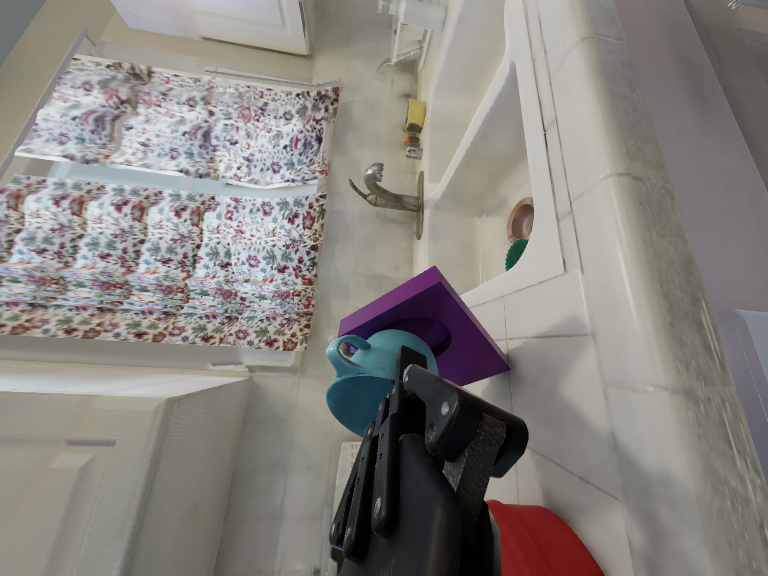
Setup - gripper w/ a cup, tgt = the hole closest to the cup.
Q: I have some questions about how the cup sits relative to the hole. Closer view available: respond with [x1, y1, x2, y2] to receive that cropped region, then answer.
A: [280, 250, 490, 460]
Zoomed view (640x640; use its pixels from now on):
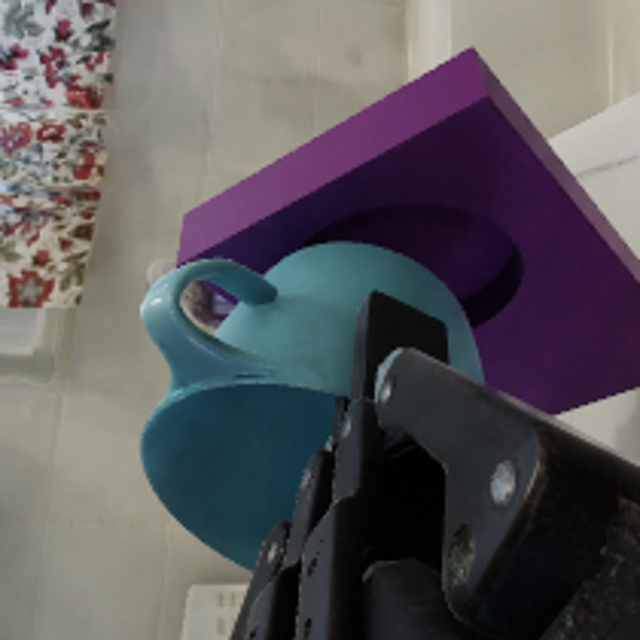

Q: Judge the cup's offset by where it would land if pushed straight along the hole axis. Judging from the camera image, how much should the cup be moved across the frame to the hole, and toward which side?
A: 14.3 mm toward the right

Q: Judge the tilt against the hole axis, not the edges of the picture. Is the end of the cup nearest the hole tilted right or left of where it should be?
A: right

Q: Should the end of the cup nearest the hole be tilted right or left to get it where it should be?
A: left

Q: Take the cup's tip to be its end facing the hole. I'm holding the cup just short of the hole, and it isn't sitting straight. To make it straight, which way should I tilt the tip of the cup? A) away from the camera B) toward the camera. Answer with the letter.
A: B

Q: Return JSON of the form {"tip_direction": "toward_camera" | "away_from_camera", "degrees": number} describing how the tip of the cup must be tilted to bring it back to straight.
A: {"tip_direction": "toward_camera", "degrees": 9}

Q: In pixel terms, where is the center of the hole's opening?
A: [404, 282]

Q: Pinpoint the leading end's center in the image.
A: [364, 313]

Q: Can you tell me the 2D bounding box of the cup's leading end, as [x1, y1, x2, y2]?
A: [269, 239, 465, 378]

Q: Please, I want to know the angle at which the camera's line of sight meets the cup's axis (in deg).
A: 49 deg

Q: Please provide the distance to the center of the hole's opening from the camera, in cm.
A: 25.2 cm

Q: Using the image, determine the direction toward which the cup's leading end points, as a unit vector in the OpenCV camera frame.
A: [0.24, -0.54, 0.81]

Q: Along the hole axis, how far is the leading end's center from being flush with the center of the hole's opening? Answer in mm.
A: 11.5 mm

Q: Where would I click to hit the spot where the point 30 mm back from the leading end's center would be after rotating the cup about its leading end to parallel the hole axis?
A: [371, 400]

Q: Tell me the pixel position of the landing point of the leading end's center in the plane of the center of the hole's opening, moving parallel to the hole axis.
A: [362, 284]
